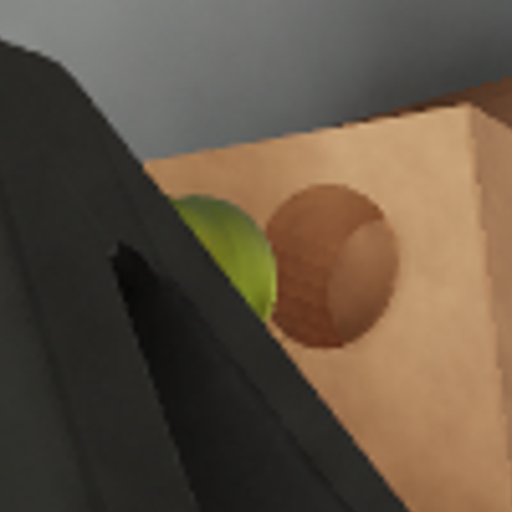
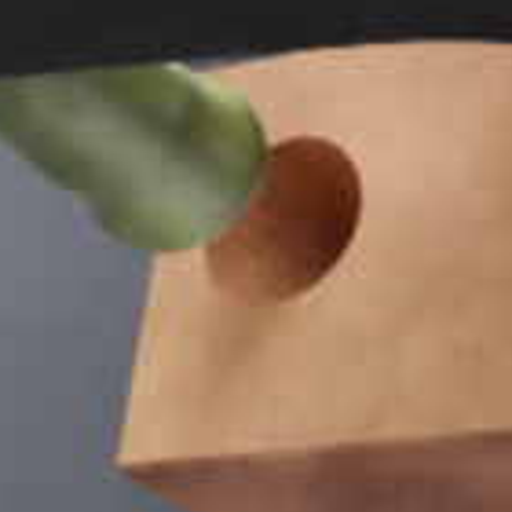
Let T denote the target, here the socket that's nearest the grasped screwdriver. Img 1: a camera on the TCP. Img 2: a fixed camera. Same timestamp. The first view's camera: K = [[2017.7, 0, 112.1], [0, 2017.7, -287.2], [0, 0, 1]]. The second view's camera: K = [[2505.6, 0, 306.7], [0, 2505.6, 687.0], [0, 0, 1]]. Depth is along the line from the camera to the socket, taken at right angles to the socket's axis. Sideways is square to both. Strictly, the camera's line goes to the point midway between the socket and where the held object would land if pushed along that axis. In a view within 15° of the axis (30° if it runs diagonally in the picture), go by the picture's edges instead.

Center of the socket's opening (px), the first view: (324, 265)
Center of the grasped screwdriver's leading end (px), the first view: (216, 286)
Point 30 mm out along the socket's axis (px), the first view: (119, 184)
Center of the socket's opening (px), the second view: (281, 223)
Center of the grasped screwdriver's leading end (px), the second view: (200, 181)
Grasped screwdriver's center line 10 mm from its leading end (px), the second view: (95, 101)
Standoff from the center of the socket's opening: 11.5 mm
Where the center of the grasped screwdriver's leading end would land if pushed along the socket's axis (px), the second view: (312, 263)
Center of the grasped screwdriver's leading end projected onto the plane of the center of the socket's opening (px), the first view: (289, 311)

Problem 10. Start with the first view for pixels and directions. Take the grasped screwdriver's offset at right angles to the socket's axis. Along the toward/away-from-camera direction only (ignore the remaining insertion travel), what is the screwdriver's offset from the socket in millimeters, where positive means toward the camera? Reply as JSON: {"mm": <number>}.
{"mm": -1.6}

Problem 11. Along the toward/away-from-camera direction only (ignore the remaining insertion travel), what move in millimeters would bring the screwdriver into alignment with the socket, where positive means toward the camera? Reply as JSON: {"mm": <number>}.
{"mm": 1.6}

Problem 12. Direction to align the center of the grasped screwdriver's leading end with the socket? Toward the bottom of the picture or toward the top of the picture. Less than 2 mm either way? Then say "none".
Up

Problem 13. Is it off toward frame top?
No

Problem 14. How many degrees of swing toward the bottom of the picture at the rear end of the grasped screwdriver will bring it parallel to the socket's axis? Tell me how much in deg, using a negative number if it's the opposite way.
-2

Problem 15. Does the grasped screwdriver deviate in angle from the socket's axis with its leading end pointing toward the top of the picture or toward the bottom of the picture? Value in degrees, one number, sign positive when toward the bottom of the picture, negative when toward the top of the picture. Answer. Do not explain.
-2
